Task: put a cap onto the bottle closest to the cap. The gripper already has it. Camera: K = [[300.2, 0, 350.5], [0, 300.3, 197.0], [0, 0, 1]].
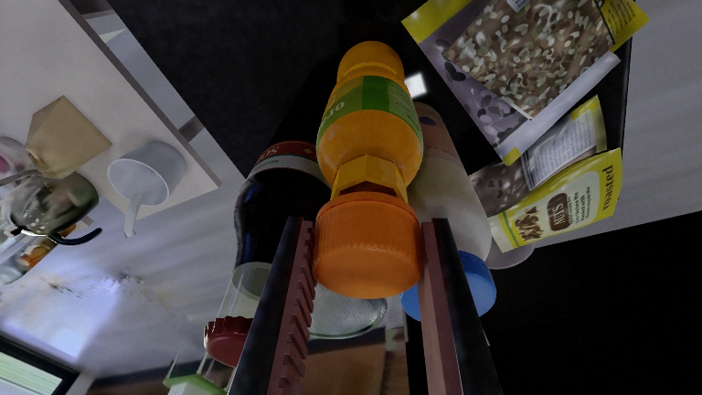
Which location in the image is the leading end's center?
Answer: (366, 226)

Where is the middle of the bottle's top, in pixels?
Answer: (368, 210)

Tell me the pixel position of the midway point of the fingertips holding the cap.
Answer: (366, 242)

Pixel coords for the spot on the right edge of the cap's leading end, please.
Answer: (418, 227)

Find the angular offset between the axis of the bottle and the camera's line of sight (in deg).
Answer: 40°

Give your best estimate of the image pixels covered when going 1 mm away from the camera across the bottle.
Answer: 2.3

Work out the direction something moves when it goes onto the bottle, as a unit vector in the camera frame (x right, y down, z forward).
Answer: [0.06, -0.61, 0.79]

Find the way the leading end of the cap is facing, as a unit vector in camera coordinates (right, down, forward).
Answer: [0.05, -0.74, 0.67]

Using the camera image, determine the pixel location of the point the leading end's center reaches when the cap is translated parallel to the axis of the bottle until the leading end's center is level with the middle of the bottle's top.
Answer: (367, 210)

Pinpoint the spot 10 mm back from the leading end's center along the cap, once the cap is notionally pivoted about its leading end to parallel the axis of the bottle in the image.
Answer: (366, 250)

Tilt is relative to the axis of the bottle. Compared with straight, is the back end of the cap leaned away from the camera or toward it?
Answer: Away from the camera

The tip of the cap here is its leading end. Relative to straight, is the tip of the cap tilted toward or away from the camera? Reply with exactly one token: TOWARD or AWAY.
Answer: TOWARD
